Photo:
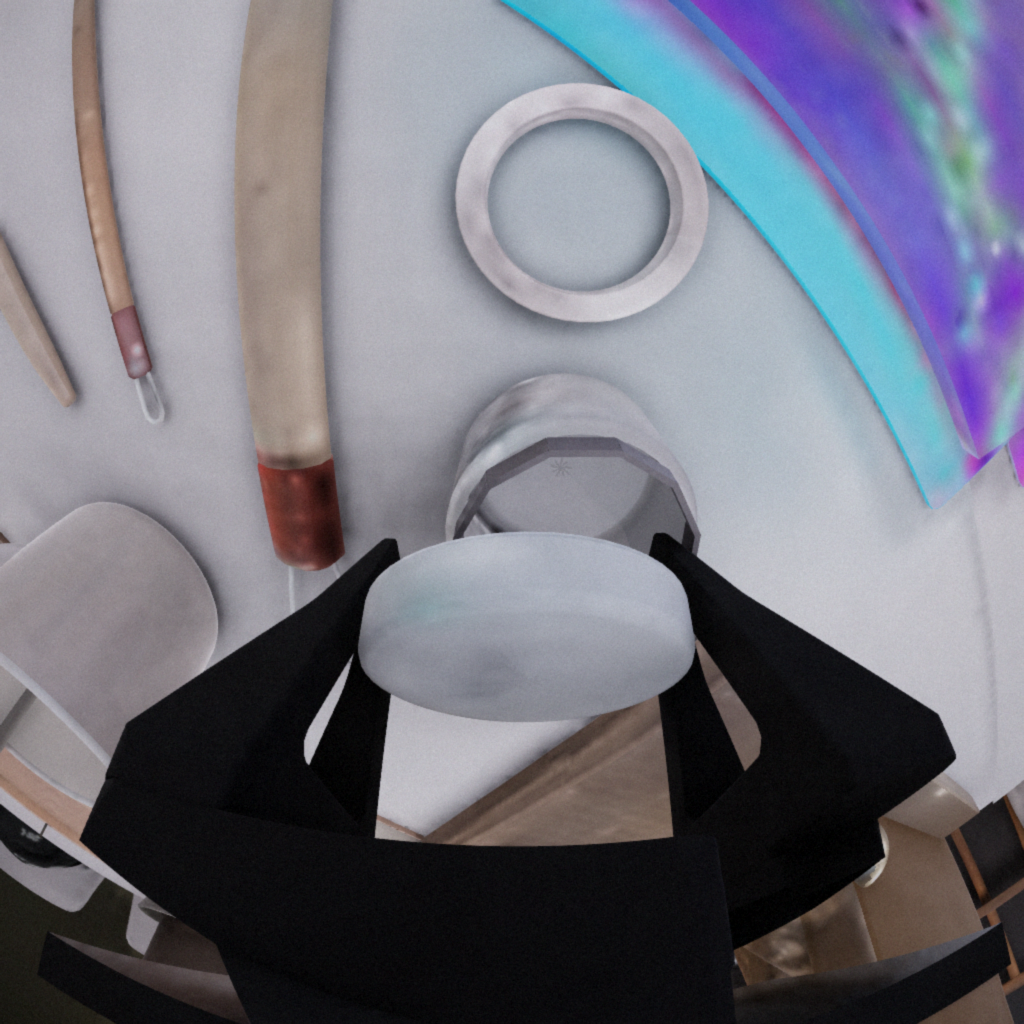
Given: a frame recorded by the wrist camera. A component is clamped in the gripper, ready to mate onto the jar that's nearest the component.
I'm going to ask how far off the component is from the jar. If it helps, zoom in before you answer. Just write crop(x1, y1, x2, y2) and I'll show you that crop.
crop(280, 350, 830, 900)
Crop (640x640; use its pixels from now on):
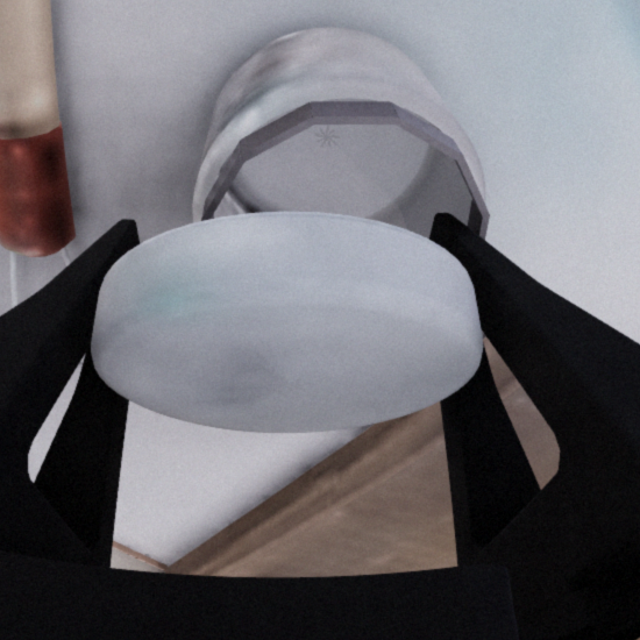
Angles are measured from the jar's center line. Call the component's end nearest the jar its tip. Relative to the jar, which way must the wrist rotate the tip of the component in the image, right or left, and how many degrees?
Left, 3 degrees
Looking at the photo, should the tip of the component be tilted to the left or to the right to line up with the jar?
To the left.
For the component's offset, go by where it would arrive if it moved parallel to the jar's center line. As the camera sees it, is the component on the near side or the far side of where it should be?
the far side
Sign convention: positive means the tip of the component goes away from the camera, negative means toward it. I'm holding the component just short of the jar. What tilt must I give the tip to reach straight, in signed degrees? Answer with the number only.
22
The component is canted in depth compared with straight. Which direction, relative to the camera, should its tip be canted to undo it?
Away from the camera
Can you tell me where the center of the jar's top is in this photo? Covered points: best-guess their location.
(347, 250)
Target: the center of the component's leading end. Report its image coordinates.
(286, 322)
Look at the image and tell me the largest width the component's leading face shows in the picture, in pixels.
373 px
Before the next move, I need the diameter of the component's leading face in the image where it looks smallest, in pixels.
174 px
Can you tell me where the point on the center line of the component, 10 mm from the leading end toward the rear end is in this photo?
(287, 380)
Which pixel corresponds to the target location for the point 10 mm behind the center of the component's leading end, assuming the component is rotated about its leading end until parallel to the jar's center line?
(287, 367)
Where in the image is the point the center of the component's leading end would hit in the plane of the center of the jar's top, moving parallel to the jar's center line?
(285, 262)
